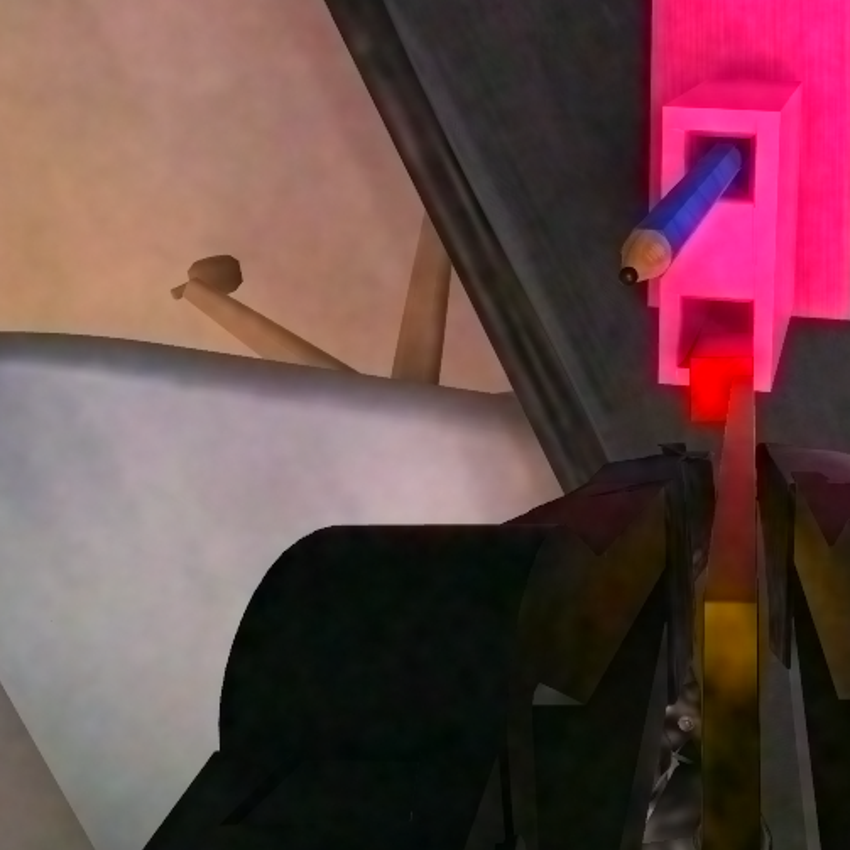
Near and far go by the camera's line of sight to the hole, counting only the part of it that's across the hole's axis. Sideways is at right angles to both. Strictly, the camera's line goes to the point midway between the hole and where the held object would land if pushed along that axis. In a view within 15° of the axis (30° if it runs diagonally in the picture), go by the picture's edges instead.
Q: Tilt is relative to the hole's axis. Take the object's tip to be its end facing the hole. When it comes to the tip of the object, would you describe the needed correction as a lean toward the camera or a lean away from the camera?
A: Toward
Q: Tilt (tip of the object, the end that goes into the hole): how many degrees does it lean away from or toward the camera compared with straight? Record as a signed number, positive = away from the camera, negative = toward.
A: 16°
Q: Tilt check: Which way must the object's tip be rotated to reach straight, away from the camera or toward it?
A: The tip must be rotated 16° toward the camera.
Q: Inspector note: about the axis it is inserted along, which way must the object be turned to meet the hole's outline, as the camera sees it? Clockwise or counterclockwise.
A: clockwise
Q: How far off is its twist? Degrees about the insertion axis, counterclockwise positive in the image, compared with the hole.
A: +3
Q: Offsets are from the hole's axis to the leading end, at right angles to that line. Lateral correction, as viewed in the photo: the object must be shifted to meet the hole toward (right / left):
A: Left
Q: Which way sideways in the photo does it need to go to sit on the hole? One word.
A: left
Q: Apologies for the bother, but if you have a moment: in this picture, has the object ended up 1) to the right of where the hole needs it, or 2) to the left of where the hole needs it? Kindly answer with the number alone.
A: 1
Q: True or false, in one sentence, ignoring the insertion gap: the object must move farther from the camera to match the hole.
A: False, it must not move farther from the camera.
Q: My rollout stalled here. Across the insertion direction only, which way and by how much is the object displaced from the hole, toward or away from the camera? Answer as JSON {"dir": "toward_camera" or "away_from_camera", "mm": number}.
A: {"dir": "away_from_camera", "mm": 3.6}
